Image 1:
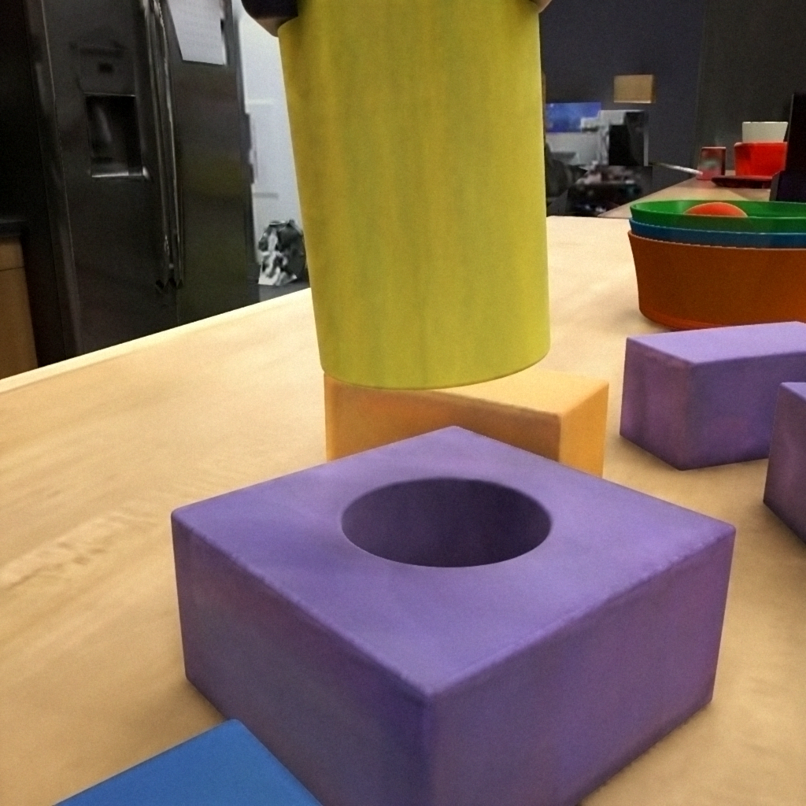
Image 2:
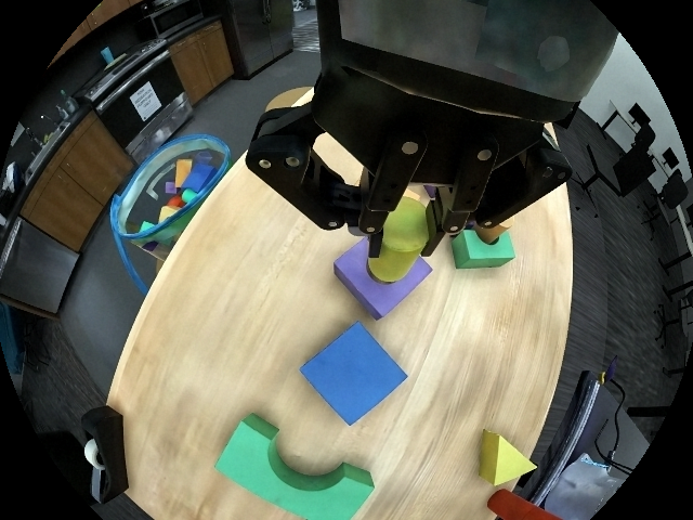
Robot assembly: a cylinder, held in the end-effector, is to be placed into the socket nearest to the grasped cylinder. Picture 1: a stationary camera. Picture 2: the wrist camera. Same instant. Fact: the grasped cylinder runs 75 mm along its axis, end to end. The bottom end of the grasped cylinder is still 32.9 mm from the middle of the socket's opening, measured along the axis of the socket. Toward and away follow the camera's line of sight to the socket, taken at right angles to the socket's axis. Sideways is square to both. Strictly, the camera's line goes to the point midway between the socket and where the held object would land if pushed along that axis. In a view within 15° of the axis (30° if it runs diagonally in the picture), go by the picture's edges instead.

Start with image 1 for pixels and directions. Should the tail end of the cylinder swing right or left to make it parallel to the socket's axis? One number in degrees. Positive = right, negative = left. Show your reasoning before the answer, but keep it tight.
Bottom at (435, 354)
50 mm back along its center line: (408, 29)
If it were straight, that would be at (438, 29)
The difference has a component of 30.2 px left
At about 6.74 px/mm, that's 30.2 / 6.74 = 4.5 mm
Its tail end leans asin(4.5 / 50) = 5° that way, so its bottom points right
=> 5
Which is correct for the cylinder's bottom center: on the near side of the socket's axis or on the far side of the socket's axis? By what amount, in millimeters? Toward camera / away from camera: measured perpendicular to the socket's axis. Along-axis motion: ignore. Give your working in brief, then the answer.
Image 1: bottom at (435, 354), socket at (445, 516)
Image 2: bottom at (389, 261), socket at (385, 266)
Let g be the gap along the axis, d the offset away from image 1's camera, and s the offset to the right in image 1
s ≈ -2.2 mm
In image 1 it looks 26.8 mm out along the axis: 0.9 g + 0.43 d = 26.8
In image 2 it looks 5.8 mm out along the axis: 0.37 g + 0.81 d + 0.45 s = 5.8
Solving: g = 33.0 mm, d = -6.7 mm
=> Near side, 6.7 mm
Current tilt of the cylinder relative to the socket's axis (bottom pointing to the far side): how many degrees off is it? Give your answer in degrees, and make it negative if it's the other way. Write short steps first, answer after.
If it were straight, the cylinder would be seen about 76° from end-on
It's seen about 74° from end-on
Its tail end leans 76 - 74 = 2° to the near side, so its bottom points to the far side
=> 2
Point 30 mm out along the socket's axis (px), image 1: (447, 361)
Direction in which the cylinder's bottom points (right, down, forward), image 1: [0.09, 0.94, 0.33]
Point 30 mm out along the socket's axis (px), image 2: (391, 255)
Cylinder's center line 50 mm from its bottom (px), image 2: (397, 238)
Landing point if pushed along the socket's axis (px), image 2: (383, 272)
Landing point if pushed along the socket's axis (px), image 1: (433, 532)
